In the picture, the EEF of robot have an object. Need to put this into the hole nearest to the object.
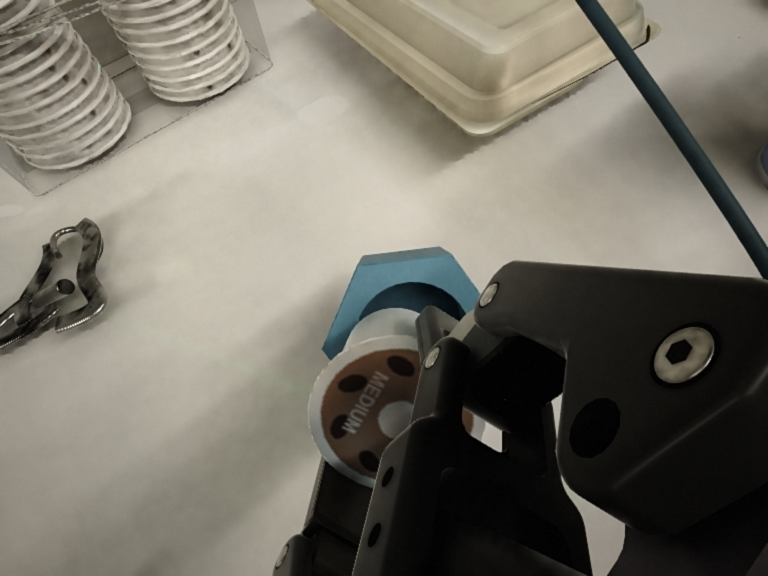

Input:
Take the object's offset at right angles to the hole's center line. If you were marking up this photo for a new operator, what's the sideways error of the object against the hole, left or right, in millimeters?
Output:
Left, 7.4 mm
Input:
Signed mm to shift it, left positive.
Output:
-7.4 mm
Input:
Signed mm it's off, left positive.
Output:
7.4 mm
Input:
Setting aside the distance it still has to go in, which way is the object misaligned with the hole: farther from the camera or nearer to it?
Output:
Farther
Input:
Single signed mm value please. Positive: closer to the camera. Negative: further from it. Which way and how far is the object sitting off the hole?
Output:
-3.0
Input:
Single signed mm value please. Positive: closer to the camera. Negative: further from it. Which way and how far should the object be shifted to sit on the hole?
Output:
3.0
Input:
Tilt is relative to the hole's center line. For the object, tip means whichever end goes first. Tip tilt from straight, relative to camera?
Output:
8° toward the camera.
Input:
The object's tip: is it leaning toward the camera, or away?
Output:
toward
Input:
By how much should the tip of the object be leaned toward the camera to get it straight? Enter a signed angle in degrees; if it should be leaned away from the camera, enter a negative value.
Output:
-8°
